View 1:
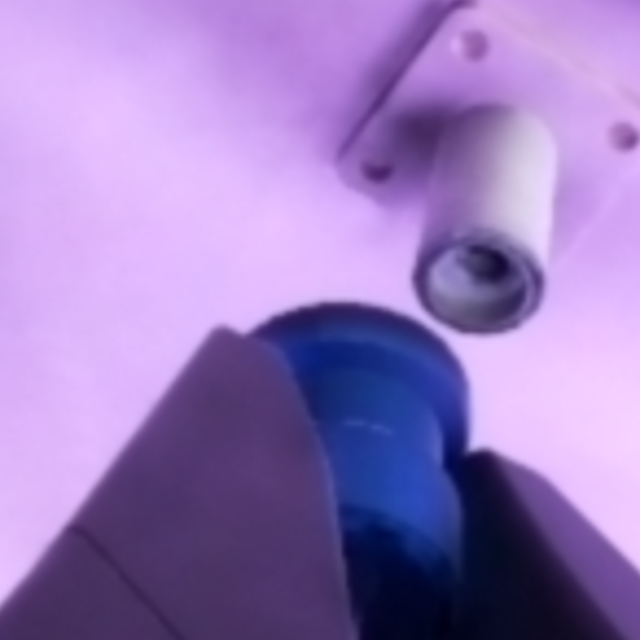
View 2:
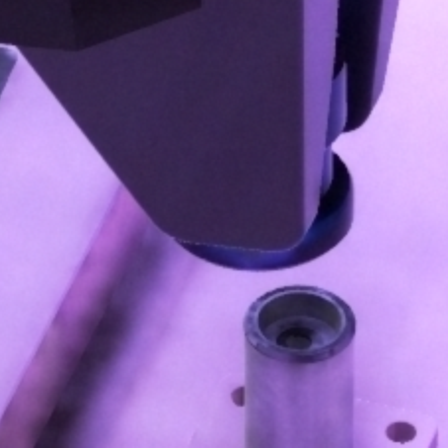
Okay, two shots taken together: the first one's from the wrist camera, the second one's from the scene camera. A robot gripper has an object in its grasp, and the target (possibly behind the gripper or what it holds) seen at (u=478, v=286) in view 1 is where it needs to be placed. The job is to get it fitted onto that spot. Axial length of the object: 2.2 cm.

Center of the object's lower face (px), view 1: [344, 395]

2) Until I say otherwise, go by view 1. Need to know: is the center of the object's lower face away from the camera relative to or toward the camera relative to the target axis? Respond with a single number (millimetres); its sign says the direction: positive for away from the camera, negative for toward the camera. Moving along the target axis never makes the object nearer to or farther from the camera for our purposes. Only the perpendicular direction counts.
-3.8

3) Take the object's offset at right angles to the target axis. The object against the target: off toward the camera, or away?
toward the camera
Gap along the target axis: 16.1 mm
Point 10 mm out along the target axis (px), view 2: [300, 219]
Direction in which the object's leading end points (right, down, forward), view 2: [0.03, 0.84, 0.55]
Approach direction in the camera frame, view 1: [0.09, -0.50, 0.86]
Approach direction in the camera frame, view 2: [0.02, 0.78, 0.63]
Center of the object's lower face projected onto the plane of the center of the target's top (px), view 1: [383, 220]
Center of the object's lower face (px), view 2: [259, 218]
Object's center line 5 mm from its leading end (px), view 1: [339, 460]
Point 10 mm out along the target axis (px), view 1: [463, 393]
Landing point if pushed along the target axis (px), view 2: [258, 382]
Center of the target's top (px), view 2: [299, 320]

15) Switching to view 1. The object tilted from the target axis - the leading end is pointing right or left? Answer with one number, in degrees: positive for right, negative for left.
-6

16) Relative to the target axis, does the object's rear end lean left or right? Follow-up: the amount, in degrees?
Right, 6°
